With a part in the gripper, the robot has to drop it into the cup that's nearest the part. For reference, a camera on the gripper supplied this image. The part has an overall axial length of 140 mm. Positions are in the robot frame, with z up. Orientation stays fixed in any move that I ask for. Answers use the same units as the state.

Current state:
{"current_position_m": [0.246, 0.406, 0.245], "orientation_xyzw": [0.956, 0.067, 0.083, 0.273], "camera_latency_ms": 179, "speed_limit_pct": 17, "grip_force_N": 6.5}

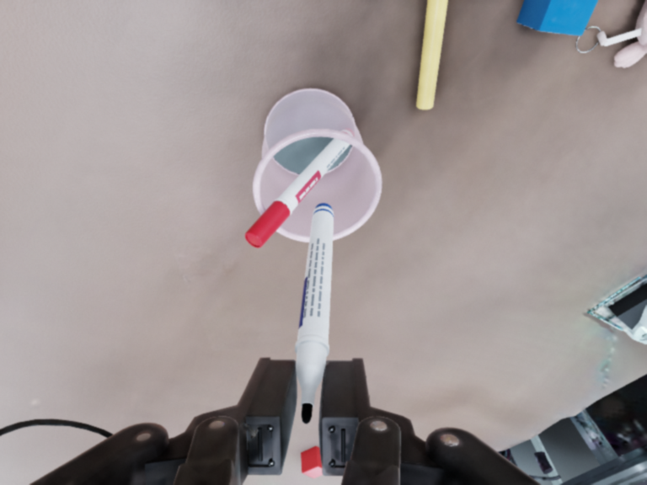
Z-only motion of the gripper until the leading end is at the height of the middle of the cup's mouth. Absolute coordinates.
[0.246, 0.406, 0.223]
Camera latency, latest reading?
179 ms
